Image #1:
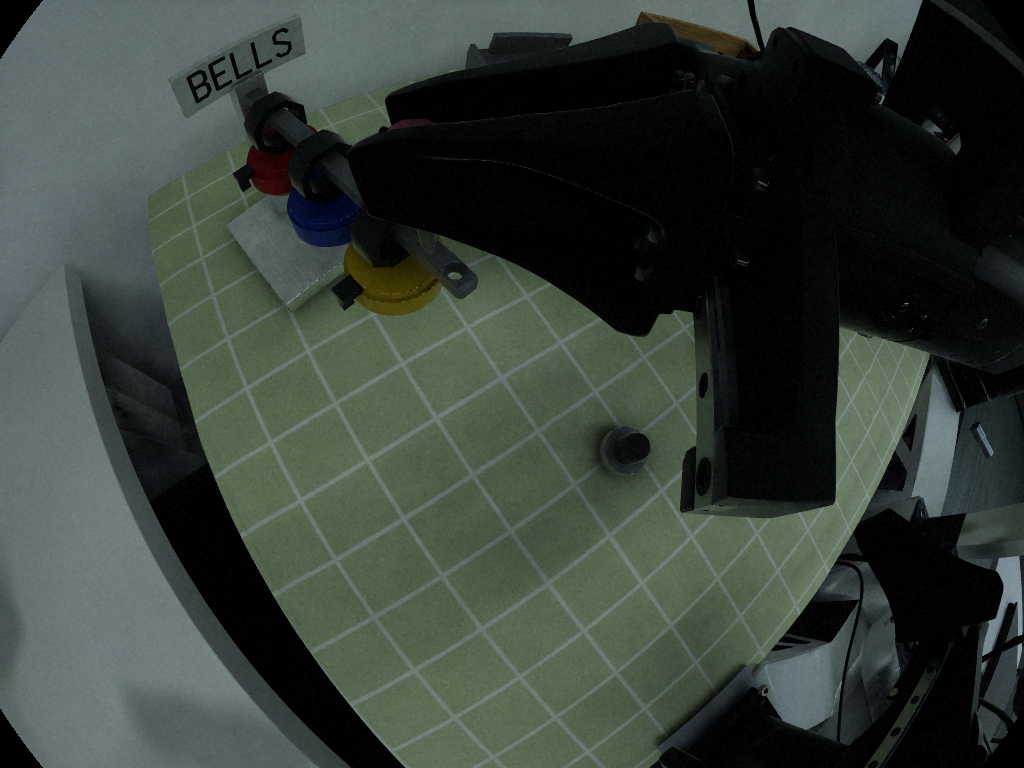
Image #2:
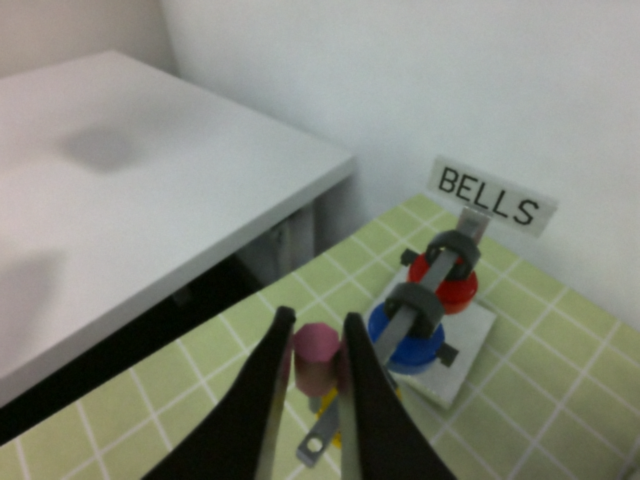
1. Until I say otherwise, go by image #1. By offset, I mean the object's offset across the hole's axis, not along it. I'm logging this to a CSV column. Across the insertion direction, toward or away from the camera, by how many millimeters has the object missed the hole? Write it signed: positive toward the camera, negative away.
-1
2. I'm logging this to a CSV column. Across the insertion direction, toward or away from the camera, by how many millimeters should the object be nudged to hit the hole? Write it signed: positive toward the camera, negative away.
1
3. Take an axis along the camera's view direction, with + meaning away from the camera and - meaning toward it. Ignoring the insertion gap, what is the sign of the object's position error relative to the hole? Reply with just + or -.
+
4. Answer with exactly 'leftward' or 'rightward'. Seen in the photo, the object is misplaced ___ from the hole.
leftward
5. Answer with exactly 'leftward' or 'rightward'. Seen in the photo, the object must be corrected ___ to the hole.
rightward
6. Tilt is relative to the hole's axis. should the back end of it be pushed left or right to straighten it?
right
